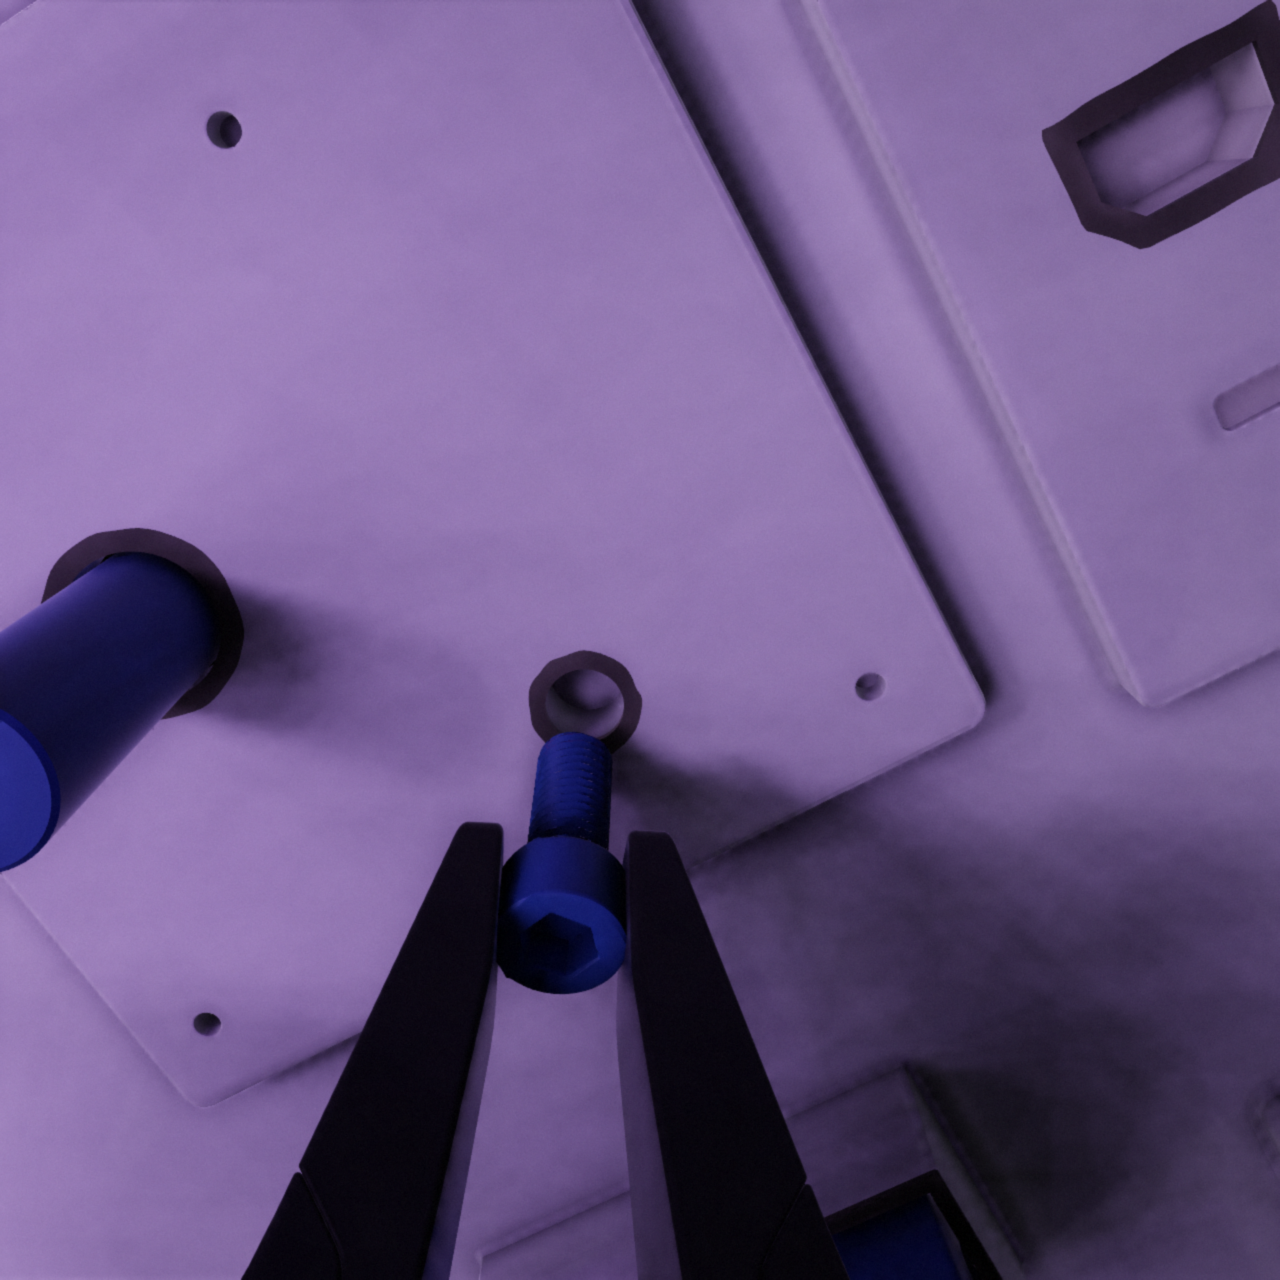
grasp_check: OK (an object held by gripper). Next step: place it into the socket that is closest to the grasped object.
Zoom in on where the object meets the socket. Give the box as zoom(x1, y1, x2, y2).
zoom(300, 620, 730, 1050)
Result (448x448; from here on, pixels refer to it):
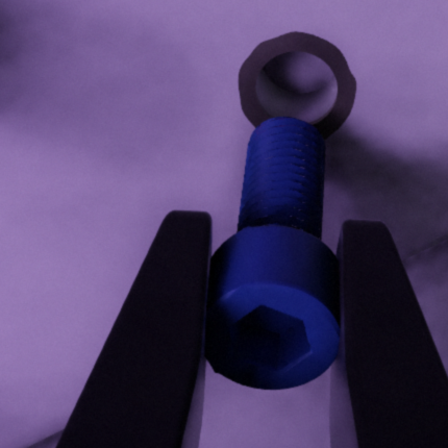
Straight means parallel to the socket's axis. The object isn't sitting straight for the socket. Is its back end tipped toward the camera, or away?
Away
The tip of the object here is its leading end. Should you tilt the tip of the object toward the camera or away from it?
away
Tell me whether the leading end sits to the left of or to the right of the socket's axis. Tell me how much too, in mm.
0.4 mm left
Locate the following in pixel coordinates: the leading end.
(286, 144)
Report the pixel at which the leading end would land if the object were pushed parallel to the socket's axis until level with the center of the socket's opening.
(288, 127)
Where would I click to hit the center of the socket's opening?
(296, 89)
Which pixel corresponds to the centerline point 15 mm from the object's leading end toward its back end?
(278, 236)
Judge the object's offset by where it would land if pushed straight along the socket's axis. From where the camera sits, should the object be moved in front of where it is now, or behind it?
in front
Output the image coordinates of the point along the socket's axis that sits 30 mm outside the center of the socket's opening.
(284, 220)
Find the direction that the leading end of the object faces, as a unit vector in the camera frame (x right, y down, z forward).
[0.01, -0.50, 0.87]
